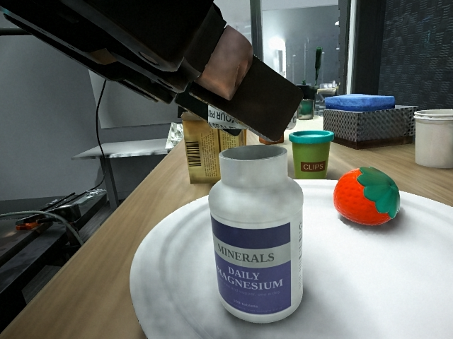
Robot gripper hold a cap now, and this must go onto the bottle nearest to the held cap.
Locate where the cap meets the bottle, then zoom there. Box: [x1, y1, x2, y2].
[180, 70, 330, 220]
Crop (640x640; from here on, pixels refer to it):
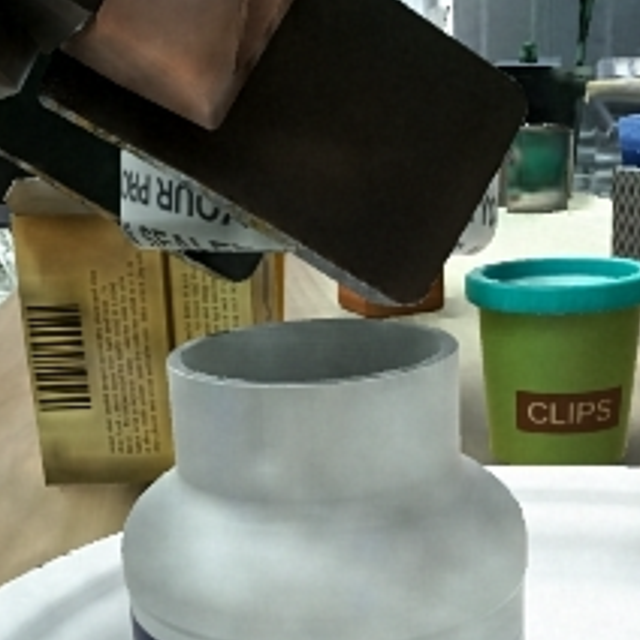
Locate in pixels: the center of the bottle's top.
[310, 347]
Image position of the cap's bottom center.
[304, 252]
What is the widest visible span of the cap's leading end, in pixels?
365
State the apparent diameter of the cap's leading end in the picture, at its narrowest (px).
4
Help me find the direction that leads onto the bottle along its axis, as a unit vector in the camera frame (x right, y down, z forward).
[0.08, 0.95, 0.29]
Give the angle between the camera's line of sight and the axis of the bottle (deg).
77
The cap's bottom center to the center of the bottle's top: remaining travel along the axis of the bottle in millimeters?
11 mm
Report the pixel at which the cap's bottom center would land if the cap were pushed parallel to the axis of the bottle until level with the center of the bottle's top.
[309, 347]
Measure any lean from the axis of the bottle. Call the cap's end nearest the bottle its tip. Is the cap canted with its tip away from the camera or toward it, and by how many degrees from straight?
Tip toward the camera, 9°
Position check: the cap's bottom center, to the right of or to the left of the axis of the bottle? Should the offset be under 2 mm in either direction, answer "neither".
neither
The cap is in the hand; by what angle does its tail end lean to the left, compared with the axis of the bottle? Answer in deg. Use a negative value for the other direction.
-5
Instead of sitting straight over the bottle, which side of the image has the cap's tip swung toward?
Left
